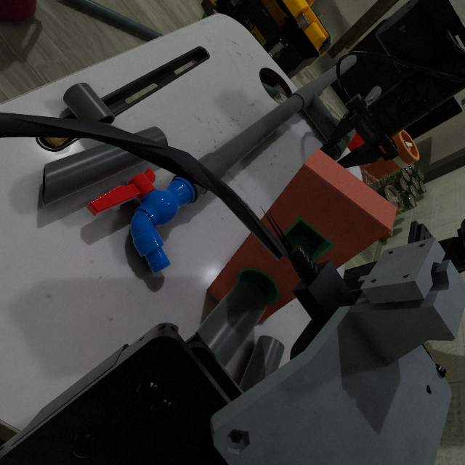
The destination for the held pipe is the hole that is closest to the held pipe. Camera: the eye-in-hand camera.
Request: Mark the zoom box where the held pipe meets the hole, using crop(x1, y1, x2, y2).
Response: crop(170, 220, 320, 370)
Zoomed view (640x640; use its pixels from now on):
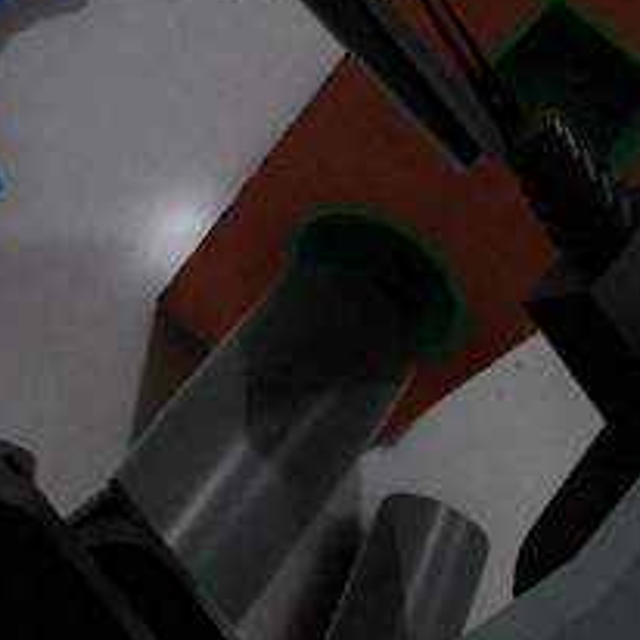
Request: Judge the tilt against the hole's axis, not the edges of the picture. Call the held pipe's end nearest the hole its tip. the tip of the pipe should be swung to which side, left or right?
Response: left
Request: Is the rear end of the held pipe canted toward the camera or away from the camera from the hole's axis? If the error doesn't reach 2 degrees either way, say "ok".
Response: toward
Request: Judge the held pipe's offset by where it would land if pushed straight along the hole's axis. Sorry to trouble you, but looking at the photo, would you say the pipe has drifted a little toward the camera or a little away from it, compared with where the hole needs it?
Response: away
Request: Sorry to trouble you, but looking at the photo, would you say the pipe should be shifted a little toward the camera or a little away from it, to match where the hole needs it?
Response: toward
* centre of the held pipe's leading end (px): [344, 329]
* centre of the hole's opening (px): [374, 282]
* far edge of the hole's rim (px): [347, 323]
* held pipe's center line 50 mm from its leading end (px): [189, 530]
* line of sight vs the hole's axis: 53.8 degrees
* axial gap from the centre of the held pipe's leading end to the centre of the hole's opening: 8.3 mm
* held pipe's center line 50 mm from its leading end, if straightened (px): [194, 553]
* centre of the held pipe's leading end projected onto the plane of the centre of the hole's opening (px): [364, 298]
